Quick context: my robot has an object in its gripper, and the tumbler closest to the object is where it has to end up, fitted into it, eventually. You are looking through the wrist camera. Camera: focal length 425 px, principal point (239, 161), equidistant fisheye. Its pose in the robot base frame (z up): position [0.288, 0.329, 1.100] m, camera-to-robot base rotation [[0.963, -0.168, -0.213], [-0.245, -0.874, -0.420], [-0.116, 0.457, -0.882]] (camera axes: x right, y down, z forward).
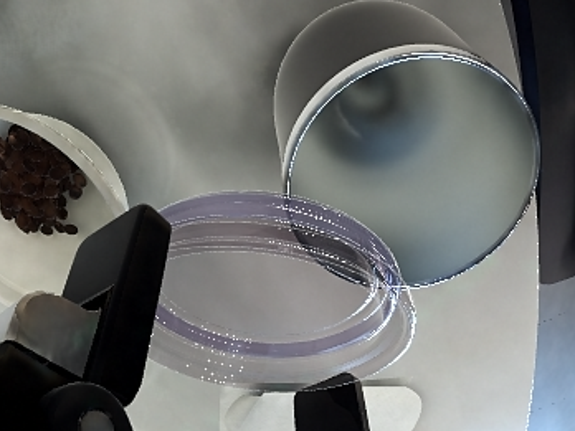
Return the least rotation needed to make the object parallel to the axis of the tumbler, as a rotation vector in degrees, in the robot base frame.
[-12, 4, 0]

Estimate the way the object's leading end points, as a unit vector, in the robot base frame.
[0.08, 0.22, -0.97]

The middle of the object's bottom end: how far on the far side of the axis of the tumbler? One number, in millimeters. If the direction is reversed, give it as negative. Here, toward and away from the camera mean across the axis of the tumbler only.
8.6

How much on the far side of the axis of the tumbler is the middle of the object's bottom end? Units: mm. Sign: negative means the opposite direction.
8.6

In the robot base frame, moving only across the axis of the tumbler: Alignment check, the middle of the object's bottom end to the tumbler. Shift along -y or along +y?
+y

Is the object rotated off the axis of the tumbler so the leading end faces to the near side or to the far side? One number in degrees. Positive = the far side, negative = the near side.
-12.5

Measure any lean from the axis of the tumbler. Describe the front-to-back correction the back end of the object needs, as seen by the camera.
Leaning toward the camera

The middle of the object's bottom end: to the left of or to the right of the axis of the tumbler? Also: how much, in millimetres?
left, 47.2 mm

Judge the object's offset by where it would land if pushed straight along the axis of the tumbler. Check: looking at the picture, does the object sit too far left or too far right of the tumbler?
Too far left
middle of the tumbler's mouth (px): (420, 189)
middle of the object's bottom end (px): (260, 282)
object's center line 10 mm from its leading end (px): (255, 314)
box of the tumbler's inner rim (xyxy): [290, 59, 535, 286]
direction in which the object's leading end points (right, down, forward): [0.13, -0.65, 0.75]

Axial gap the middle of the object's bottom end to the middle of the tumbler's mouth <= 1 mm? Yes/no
no
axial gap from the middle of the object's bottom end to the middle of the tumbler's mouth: 18.7 mm
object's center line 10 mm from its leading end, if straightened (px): (256, 309)
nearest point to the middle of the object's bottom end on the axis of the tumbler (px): (438, 228)
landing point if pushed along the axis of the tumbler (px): (264, 239)
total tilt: 13.3°
